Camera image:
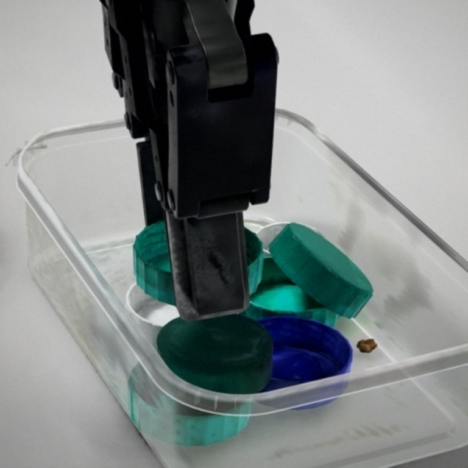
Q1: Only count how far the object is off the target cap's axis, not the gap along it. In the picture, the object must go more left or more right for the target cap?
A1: More right
